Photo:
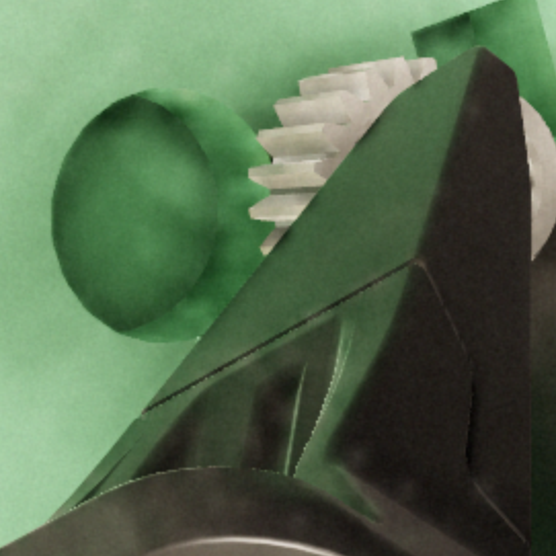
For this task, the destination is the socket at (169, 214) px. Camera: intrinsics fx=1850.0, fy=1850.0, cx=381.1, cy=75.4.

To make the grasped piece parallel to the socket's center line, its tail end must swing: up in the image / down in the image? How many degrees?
3.0° down
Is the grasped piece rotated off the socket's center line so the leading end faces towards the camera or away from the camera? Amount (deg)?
3.0° towards
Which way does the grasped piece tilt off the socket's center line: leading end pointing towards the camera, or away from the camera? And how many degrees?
3.0° towards
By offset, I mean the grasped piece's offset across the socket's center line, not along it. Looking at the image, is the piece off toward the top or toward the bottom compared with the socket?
It's off toward the top of the image.
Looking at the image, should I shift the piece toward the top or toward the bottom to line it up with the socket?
Shift it toward the bottom of the image.
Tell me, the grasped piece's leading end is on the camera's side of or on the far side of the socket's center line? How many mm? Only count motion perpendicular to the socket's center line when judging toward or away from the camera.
14 mm to the far side
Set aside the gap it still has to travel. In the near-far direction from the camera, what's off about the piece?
It's too far from the camera.
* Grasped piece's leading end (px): (352, 190)
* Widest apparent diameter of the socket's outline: 255 px
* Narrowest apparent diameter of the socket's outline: 227 px
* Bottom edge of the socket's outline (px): (164, 343)
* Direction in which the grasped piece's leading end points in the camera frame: [-0.59, 0.09, 0.80]
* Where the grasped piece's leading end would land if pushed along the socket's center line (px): (301, 189)
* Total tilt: 4.2°
